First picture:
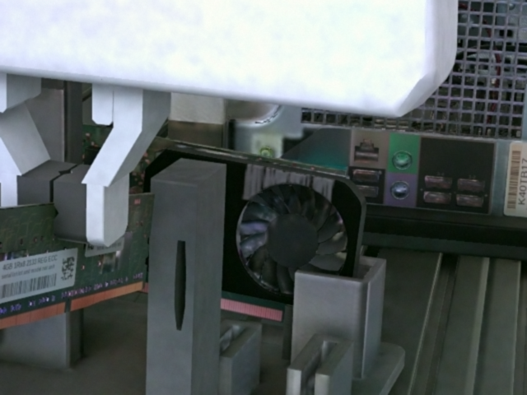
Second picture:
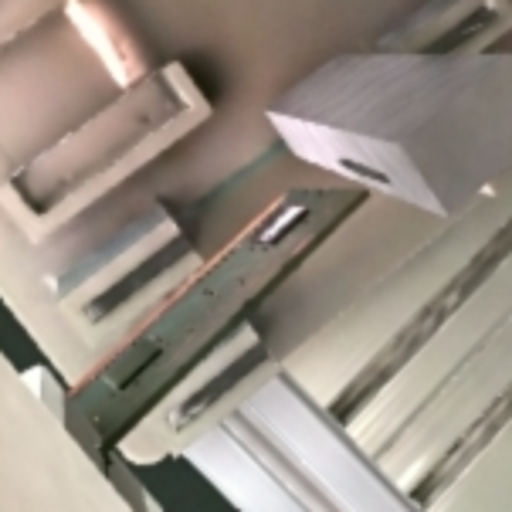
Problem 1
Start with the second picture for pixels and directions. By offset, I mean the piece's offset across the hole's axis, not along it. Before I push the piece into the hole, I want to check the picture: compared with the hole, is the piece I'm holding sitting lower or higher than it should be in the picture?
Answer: higher

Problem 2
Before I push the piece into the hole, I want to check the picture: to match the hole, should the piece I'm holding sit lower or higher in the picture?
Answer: lower

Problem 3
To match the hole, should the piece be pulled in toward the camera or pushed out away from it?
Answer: Pushed out

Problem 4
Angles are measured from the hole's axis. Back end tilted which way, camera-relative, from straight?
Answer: Toward the camera.

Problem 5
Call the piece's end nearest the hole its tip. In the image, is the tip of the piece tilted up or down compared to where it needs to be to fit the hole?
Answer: up

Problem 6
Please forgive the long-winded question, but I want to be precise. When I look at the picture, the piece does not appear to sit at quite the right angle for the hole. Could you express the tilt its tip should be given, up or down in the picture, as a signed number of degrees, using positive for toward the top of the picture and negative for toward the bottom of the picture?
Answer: -5°
